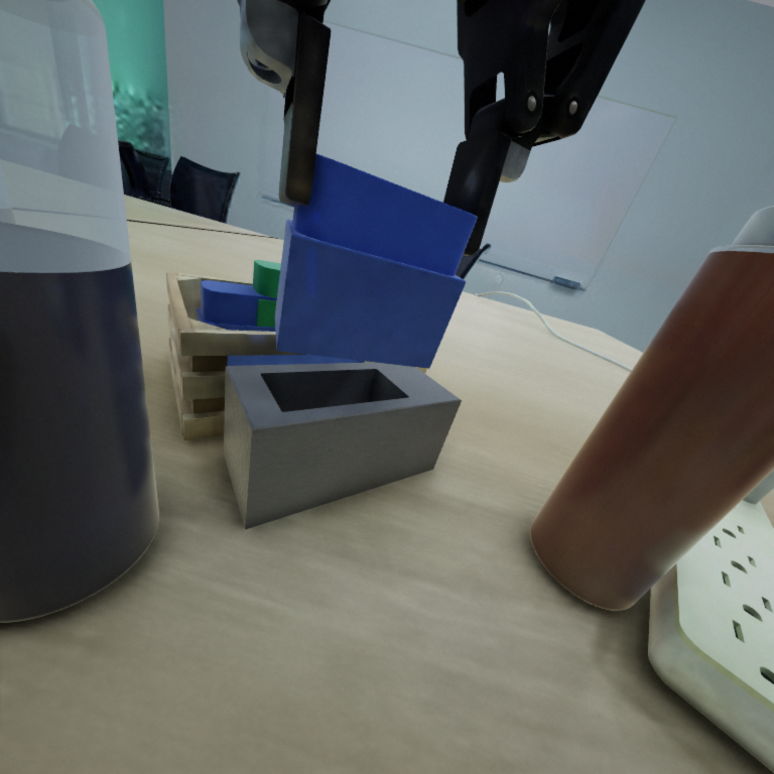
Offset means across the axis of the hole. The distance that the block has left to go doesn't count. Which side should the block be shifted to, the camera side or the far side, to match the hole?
The far side, 4.8 mm.
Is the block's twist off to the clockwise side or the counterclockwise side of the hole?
clockwise
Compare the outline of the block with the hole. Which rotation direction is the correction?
Counterclockwise
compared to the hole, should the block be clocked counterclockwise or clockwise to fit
counterclockwise
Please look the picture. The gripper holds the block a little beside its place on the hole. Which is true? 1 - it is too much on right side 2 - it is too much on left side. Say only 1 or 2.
1
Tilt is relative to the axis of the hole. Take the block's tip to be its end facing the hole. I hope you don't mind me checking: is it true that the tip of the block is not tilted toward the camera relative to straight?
Yes
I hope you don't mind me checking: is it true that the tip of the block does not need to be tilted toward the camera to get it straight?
No
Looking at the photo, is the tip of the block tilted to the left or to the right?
To the left.
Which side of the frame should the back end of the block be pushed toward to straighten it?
Left
